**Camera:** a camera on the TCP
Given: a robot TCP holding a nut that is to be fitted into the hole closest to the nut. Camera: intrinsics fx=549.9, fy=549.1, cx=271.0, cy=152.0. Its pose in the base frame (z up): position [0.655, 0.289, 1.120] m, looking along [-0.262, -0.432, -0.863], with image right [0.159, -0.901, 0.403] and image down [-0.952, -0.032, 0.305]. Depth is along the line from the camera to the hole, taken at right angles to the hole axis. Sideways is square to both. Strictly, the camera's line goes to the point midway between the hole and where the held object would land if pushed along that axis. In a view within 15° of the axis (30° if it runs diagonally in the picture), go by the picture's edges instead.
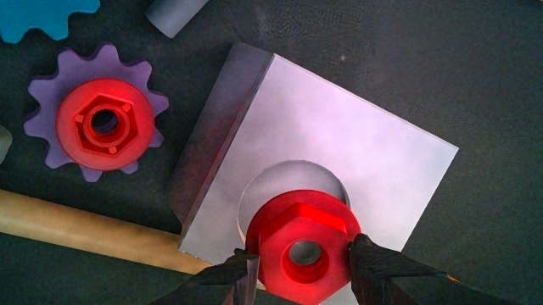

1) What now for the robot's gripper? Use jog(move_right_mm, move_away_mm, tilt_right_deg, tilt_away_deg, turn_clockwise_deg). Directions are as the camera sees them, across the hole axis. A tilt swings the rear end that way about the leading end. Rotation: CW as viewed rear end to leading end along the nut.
jog(0.5, -0.3, 6, 0, 0)
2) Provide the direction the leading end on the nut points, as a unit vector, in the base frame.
[-0.04, -0.43, -0.90]
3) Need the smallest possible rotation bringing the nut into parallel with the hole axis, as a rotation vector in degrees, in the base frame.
[5, 2, -1]
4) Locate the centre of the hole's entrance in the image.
(294, 215)
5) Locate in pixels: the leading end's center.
(303, 244)
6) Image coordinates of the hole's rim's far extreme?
(313, 265)
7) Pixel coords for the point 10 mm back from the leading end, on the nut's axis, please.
(305, 258)
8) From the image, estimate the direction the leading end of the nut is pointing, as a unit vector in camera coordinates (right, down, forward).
[0.02, -0.22, 0.98]
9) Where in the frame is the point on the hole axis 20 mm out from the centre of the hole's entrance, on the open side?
(302, 235)
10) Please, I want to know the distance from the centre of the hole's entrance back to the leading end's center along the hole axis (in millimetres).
26.1 mm
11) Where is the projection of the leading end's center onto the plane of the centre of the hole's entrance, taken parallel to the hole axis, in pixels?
(293, 217)
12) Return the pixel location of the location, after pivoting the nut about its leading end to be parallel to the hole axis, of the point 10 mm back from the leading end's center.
(308, 257)
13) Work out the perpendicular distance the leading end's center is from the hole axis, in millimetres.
0.6 mm
